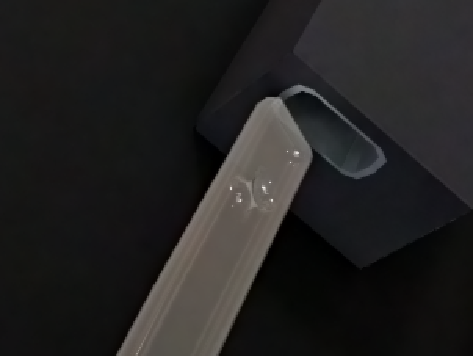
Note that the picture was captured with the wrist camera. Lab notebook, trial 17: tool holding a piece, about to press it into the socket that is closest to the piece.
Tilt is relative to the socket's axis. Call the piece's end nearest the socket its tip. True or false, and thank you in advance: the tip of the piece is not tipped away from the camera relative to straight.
False
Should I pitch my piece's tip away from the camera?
No.
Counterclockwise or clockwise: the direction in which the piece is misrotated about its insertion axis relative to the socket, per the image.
clockwise
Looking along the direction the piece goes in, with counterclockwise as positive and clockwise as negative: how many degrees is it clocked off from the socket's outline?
-21°
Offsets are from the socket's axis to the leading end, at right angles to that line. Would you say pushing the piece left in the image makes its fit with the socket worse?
Yes
